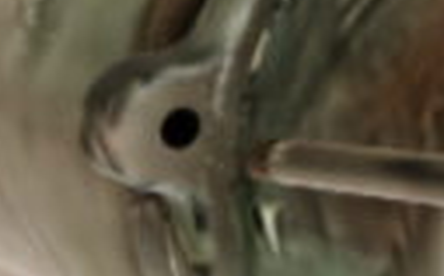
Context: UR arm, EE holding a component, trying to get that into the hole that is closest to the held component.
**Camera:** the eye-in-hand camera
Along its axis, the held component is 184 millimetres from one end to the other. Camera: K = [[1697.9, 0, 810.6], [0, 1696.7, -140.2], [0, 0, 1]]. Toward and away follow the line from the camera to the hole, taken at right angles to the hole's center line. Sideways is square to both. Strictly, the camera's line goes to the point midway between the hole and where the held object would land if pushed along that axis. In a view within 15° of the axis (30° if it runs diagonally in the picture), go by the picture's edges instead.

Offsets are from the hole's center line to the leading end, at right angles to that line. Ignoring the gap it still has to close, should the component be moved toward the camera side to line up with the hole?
No

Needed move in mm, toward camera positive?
-1.8 mm

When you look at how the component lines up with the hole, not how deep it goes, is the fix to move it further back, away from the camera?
Yes

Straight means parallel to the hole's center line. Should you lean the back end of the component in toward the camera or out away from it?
away

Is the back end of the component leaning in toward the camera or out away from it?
toward

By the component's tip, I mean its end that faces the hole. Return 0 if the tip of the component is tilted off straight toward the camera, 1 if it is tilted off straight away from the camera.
1

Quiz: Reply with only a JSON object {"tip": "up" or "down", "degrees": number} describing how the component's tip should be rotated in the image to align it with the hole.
{"tip": "up", "degrees": 6}

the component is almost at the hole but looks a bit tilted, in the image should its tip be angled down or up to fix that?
its tip should be angled up.

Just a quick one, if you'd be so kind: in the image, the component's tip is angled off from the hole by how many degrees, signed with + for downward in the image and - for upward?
+6°
